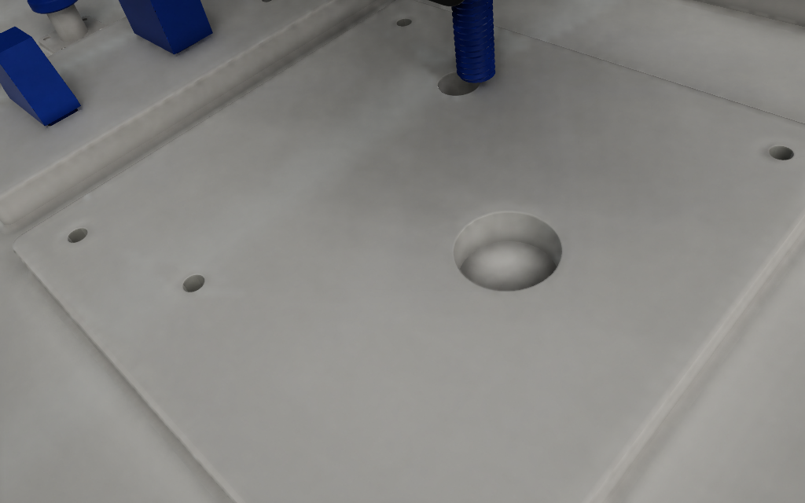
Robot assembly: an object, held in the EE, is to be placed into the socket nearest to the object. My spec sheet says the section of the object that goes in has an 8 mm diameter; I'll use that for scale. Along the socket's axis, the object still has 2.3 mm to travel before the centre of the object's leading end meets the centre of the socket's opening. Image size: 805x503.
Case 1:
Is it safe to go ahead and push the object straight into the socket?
Not yet. Move the object 4 mm to the left. Then guide it straight in.

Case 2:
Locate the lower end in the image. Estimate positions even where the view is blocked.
(476, 72)

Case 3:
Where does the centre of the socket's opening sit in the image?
(458, 82)

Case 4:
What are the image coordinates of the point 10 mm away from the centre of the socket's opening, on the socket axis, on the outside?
(454, 40)

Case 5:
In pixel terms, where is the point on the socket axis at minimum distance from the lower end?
(457, 73)

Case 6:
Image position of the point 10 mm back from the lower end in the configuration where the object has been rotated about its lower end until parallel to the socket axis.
(473, 29)

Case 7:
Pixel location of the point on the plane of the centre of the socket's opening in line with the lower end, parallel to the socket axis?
(476, 82)
